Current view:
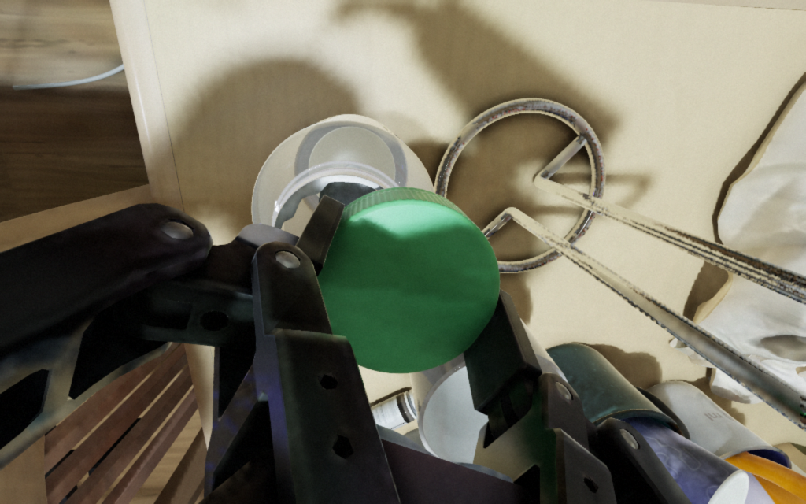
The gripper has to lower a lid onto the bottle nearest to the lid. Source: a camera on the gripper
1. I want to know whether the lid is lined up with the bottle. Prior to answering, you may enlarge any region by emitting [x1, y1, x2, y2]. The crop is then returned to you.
[170, 0, 600, 430]
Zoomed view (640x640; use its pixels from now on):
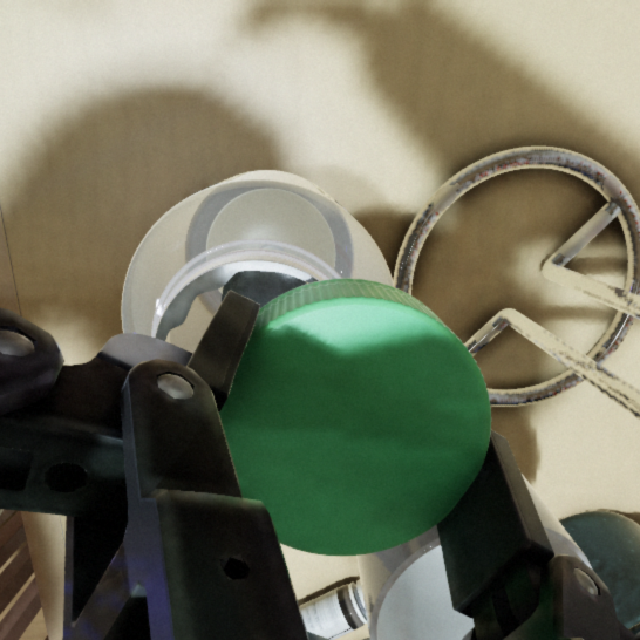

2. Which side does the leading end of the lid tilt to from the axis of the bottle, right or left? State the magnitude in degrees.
0°

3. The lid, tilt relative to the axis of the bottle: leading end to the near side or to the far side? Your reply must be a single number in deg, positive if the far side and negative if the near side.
1

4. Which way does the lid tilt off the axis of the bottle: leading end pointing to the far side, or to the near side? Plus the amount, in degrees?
1° to the far side

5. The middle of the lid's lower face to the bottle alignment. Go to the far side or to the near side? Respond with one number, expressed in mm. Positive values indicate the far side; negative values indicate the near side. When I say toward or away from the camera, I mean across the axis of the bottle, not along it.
-9.1

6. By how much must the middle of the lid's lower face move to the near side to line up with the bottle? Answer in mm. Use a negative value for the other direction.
9.1

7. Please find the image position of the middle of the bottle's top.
(259, 363)

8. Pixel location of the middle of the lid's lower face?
(343, 403)

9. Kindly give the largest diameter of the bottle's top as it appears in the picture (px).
209

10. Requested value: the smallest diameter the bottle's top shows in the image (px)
191

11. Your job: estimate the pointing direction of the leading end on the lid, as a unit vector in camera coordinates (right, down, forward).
[-0.10, -0.35, 0.93]

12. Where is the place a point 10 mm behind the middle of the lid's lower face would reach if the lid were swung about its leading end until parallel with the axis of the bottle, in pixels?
(348, 421)

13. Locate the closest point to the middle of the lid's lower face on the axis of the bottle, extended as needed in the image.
(258, 373)

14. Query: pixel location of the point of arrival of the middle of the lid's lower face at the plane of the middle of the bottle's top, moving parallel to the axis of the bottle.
(341, 392)
